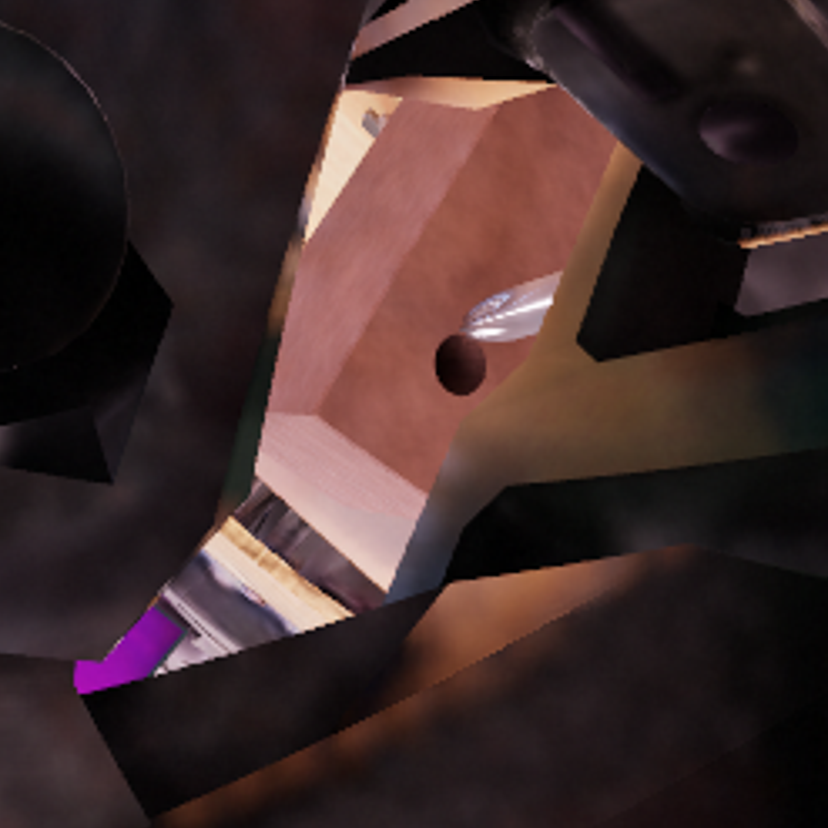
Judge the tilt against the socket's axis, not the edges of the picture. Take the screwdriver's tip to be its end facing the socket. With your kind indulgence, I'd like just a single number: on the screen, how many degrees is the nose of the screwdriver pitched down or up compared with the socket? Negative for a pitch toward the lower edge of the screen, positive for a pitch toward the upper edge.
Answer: -9°
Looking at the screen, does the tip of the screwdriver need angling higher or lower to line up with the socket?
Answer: Higher
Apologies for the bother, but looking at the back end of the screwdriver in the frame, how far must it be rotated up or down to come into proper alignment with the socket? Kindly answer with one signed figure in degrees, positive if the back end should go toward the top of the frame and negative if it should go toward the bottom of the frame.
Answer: -9°
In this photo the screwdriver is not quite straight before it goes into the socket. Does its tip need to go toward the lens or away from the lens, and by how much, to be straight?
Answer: Away from the lens, 13°
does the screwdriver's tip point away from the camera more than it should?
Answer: no
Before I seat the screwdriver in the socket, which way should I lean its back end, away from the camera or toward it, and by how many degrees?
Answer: Toward the camera, by 13 degrees.
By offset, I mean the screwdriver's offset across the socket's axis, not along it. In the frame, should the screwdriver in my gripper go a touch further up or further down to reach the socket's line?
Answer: down
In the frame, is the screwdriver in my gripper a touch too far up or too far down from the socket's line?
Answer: up
